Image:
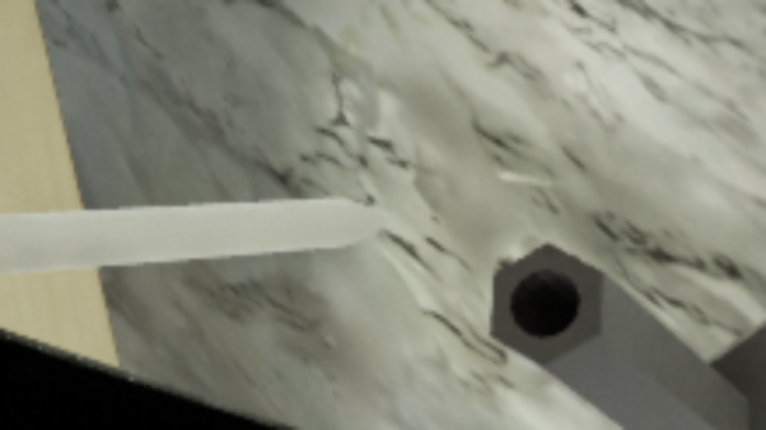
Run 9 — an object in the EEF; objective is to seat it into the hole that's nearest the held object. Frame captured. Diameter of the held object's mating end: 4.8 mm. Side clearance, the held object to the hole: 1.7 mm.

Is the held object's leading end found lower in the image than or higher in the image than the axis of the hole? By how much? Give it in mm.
Lower, 1.7 mm
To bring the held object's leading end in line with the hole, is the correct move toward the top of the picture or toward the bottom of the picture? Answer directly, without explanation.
Up
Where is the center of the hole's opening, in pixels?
[544, 303]
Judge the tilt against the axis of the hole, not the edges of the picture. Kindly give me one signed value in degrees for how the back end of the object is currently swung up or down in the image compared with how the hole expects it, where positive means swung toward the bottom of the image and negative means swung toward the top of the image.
+21°
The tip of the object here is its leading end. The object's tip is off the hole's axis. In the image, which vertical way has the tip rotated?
Up
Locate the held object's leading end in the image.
[384, 219]
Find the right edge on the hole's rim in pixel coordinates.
[579, 294]
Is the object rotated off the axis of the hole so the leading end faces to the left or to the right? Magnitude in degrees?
Right, 9 degrees
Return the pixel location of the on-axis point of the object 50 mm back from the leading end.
[75, 239]
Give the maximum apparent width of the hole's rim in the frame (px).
71 px
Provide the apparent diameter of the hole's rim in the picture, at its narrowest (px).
66 px
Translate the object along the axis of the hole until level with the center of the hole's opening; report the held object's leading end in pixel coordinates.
[519, 324]
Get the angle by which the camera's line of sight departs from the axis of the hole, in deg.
29 degrees
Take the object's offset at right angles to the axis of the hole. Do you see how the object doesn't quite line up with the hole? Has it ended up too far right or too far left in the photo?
It's ended up too far left.
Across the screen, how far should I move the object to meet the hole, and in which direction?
3.4 mm to the right
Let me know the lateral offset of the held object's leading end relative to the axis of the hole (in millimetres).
3.8 mm
